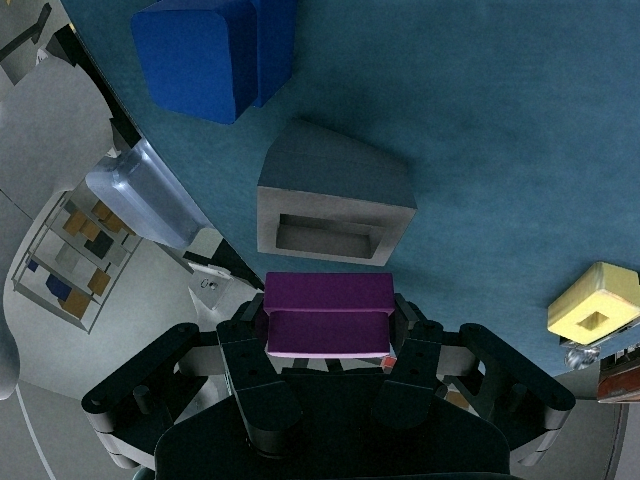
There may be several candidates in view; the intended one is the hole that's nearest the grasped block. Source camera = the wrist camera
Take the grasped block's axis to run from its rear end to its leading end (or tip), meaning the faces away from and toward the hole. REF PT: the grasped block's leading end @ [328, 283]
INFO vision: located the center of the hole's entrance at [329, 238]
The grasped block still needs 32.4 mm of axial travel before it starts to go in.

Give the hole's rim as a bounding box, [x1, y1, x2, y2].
[275, 213, 387, 259]

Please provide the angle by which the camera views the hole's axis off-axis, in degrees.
50.5°

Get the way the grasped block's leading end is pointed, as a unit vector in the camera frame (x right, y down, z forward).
[0.01, -0.88, 0.48]

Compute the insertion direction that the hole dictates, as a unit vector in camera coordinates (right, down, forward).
[0.02, -0.78, 0.63]

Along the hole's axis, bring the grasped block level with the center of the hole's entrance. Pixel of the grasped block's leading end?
[329, 236]

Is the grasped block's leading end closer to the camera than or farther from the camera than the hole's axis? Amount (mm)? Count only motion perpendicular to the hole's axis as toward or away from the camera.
closer, 1.6 mm

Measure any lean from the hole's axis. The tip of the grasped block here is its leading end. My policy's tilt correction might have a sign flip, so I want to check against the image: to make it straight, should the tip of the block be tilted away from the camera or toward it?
The tip should be tilted away from the camera.

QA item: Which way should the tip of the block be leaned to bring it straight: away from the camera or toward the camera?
The tip should be leaned 10.7° away from the camera.

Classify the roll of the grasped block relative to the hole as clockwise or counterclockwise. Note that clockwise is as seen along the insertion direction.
counterclockwise

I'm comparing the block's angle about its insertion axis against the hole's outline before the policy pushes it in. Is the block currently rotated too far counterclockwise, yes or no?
Yes.
